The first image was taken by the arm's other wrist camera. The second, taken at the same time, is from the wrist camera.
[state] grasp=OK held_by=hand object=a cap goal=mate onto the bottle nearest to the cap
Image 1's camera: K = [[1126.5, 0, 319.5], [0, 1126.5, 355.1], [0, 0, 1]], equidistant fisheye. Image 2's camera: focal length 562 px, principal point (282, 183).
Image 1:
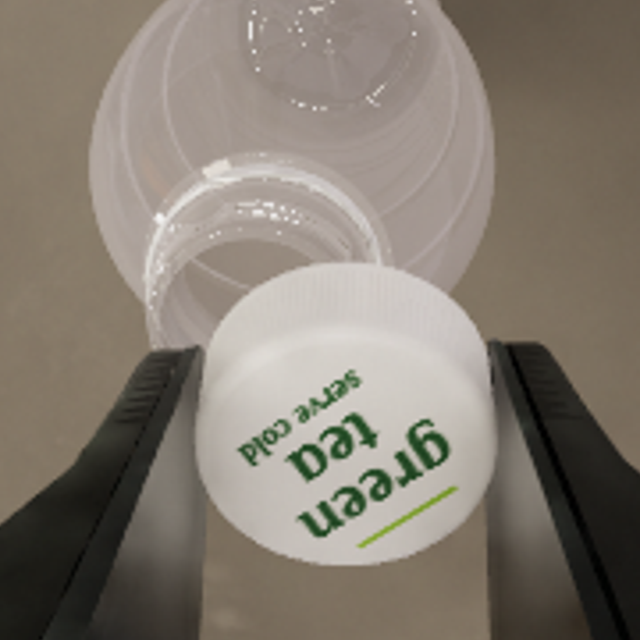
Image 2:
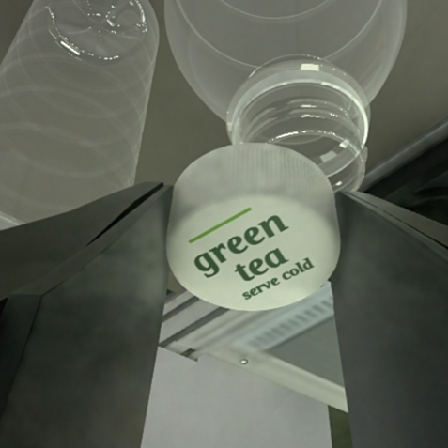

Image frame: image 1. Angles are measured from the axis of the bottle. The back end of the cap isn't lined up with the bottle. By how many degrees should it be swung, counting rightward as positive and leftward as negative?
-2°
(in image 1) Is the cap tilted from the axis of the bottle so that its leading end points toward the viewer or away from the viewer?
Toward
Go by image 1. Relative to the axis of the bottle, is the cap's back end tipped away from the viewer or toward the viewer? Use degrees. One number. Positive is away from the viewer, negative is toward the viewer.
7
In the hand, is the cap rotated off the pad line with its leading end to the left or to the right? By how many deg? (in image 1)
0°
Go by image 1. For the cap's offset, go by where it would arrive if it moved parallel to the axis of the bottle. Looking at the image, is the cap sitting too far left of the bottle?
No
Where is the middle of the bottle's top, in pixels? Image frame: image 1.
(253, 329)
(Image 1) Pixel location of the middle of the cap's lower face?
(346, 387)
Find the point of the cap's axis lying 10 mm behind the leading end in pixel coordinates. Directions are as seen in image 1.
(346, 446)
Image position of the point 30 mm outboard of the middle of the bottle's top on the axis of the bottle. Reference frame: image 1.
(222, 470)
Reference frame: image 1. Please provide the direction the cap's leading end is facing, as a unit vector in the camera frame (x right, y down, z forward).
[0.02, -0.55, 0.84]
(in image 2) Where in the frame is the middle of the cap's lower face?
(253, 209)
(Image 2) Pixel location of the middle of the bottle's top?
(304, 175)
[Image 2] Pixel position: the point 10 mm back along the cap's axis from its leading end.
(253, 247)
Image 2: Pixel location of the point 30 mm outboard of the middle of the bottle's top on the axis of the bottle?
(320, 303)
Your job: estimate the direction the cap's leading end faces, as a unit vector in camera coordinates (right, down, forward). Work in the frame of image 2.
[-0.05, -0.63, 0.78]
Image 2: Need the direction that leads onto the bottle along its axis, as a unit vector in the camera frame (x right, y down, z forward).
[-0.06, -0.72, 0.70]
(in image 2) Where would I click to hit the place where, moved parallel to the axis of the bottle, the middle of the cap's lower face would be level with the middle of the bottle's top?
(252, 168)
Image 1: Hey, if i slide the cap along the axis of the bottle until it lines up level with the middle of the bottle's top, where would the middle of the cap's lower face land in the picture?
(348, 342)
